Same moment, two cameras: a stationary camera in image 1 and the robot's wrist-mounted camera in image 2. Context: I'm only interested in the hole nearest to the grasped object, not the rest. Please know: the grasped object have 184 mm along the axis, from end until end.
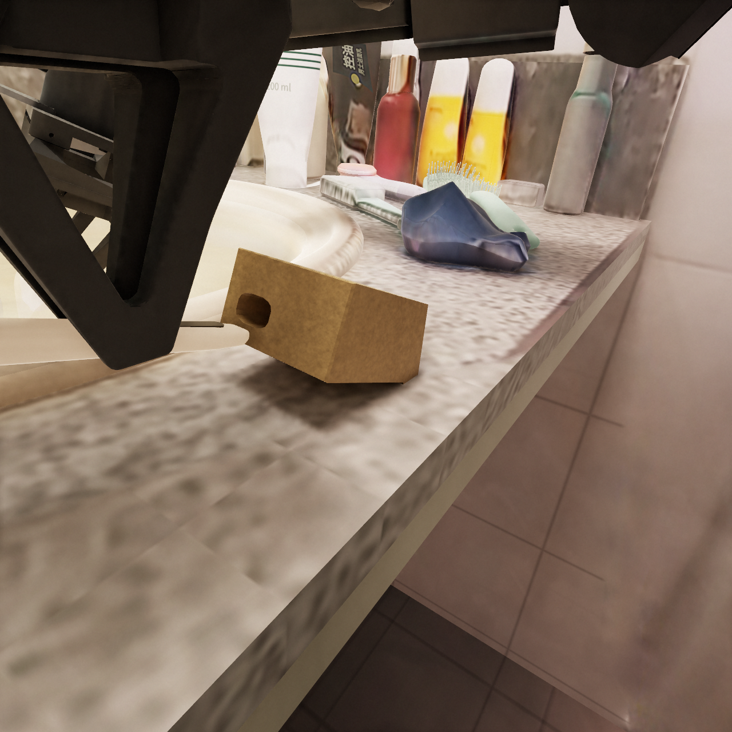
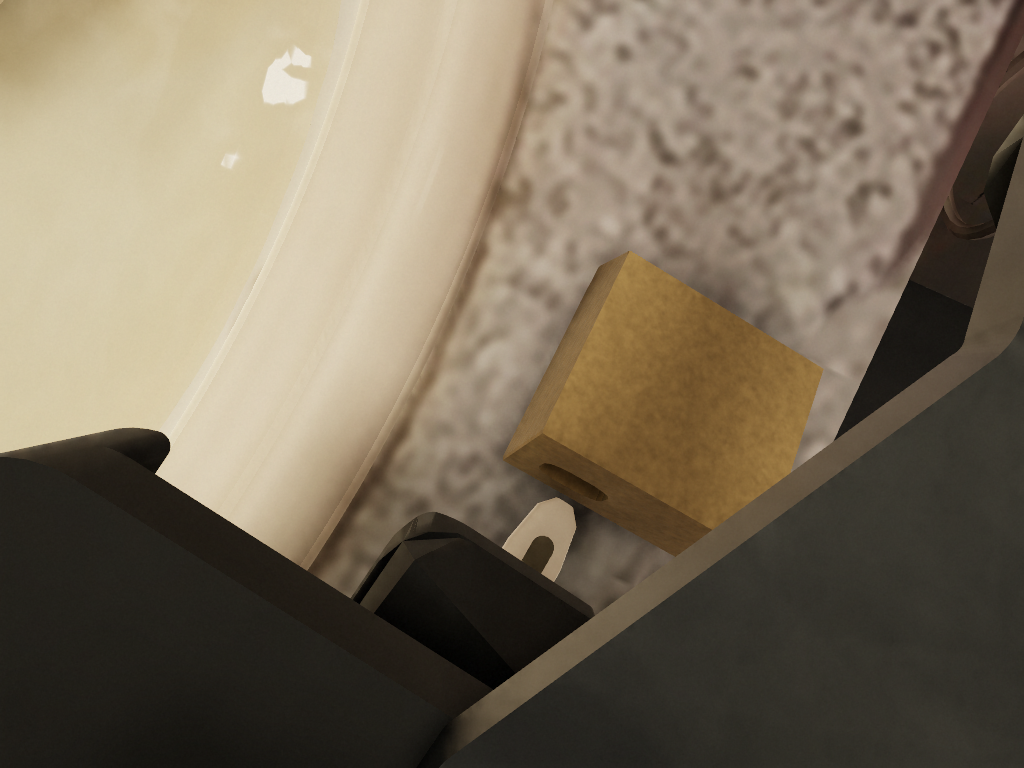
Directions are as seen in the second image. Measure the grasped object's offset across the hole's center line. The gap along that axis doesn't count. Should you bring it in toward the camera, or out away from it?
In toward the camera
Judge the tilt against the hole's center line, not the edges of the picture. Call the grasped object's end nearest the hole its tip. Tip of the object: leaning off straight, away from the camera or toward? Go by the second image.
Toward
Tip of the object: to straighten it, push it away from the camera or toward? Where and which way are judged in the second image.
Away
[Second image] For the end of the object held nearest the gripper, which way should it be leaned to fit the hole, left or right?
right
